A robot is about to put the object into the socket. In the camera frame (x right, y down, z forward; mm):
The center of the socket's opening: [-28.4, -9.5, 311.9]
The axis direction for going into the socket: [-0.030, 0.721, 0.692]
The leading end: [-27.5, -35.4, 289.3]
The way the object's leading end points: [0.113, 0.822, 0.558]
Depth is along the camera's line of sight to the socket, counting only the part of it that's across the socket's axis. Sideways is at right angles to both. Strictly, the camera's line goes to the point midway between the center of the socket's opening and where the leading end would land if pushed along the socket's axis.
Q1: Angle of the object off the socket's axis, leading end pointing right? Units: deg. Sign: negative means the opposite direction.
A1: 7

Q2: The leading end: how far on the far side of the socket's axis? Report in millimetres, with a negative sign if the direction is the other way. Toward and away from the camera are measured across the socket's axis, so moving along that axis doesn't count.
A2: 1.7

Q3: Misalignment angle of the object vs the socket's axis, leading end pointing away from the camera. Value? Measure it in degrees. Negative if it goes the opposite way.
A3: -10
